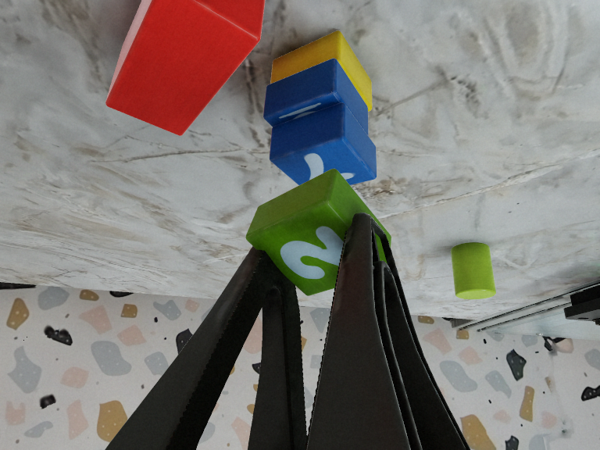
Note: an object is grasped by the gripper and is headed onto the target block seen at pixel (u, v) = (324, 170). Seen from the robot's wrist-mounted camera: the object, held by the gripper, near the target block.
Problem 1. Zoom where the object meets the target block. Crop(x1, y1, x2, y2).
crop(180, 30, 480, 330)
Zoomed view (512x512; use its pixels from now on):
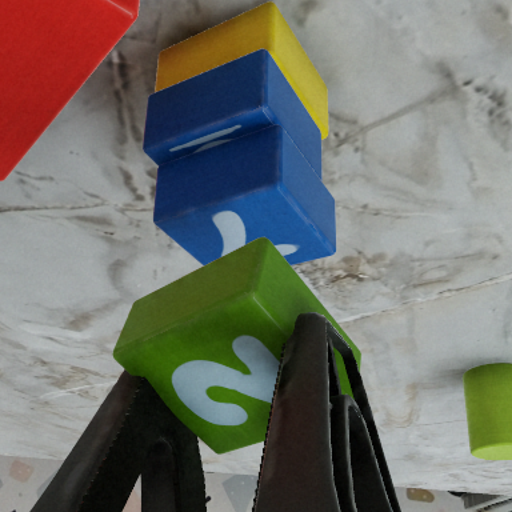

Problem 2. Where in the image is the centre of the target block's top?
(247,240)

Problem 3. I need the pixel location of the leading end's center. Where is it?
(246,325)

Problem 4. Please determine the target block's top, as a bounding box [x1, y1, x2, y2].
[149, 184, 339, 284]

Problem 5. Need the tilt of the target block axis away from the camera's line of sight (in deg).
59

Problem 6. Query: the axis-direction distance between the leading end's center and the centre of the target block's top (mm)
24.4

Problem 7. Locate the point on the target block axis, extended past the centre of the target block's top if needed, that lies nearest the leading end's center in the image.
(243,353)

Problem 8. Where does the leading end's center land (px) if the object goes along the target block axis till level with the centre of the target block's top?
(250,204)

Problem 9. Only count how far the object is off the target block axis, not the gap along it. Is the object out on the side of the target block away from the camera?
No

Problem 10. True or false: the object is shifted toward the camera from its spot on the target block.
True

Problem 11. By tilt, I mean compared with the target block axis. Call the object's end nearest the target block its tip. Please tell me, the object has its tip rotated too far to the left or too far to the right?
Too far to the right.

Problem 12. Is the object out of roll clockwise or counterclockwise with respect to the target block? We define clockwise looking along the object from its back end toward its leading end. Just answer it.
Counterclockwise

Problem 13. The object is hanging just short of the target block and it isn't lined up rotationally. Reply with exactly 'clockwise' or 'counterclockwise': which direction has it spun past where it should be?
counterclockwise

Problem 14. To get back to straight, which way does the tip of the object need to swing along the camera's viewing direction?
Toward the camera

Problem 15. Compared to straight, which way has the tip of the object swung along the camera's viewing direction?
Away from the camera

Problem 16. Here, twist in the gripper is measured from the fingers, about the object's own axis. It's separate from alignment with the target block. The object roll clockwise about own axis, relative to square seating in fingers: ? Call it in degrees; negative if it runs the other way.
-11

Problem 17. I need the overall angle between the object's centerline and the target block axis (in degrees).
23
